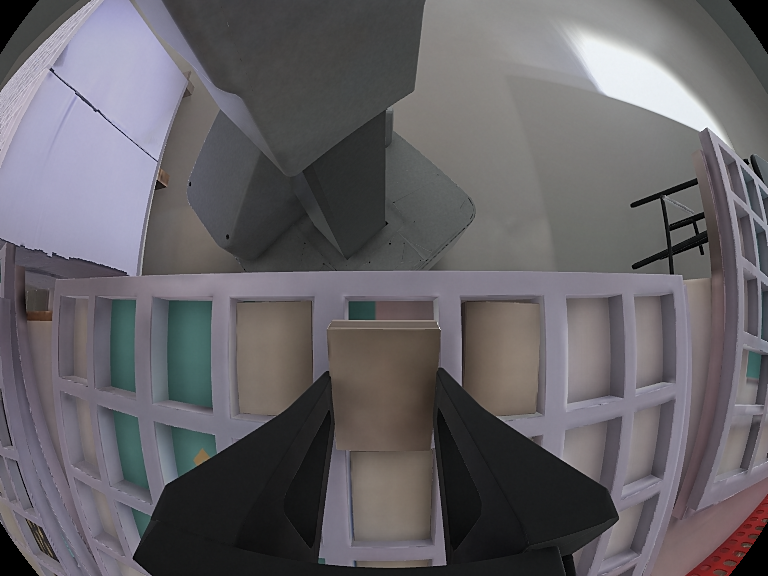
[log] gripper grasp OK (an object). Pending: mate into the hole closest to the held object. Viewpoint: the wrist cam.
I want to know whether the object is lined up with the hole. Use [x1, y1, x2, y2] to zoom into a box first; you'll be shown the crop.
[180, 250, 470, 540]
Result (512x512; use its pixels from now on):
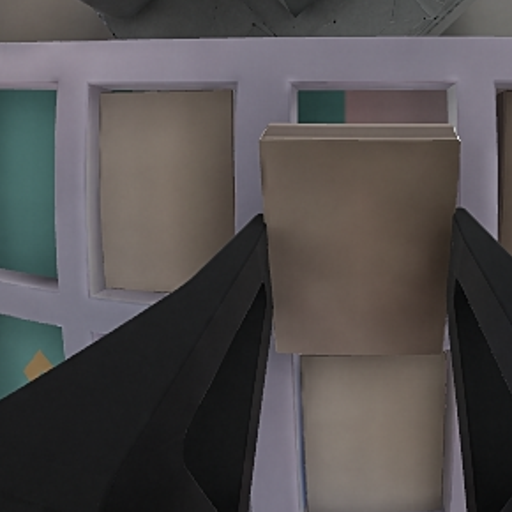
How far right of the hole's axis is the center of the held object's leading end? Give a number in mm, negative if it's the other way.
-3.4
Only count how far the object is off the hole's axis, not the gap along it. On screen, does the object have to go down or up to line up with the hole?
Up
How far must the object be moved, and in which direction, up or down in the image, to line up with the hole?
7.0 mm up
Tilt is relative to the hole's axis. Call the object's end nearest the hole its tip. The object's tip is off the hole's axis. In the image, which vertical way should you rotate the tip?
Down
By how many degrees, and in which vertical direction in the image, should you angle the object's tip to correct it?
21° down
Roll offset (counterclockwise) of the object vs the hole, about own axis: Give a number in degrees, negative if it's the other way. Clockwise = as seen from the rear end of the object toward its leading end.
-1
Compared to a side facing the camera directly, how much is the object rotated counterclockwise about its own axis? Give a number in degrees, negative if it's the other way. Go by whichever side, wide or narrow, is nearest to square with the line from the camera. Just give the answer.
1
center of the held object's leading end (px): [359, 237]
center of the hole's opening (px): [374, 201]
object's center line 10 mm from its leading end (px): [359, 261]
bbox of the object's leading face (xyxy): [267, 122, 453, 328]
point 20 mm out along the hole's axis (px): [377, 210]
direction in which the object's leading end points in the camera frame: [0.01, -0.21, 0.98]
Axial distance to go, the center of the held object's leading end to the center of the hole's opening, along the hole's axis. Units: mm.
Hard to tell when looking along the axis: probably 3 to 17 mm. A look from the side would help.
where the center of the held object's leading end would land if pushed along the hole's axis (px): [360, 230]
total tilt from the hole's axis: 21°
